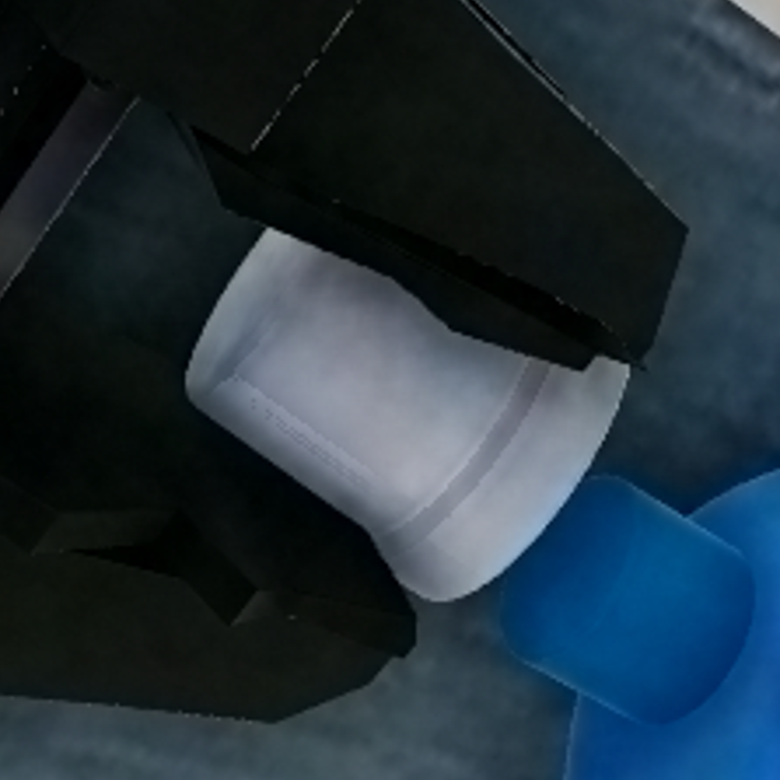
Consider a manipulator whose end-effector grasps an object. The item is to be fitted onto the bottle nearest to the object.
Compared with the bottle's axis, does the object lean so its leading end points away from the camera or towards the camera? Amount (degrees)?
9° towards
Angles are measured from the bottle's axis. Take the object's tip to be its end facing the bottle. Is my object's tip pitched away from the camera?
No.
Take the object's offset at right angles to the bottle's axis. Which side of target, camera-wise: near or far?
Far.
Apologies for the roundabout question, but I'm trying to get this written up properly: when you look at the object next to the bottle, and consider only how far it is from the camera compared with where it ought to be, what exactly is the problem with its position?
It's too far from the camera
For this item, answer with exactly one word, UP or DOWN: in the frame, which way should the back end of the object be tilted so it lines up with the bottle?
DOWN
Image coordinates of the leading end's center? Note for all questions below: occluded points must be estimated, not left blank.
(523, 455)
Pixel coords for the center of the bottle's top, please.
(564, 565)
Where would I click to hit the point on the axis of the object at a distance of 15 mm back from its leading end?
(359, 344)
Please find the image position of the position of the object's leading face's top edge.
(618, 311)
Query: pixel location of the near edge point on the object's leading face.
(581, 484)
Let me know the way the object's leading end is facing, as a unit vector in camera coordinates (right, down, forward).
[0.79, 0.53, 0.32]
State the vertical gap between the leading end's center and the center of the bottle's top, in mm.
6.8
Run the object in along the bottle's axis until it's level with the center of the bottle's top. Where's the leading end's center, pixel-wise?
(590, 496)
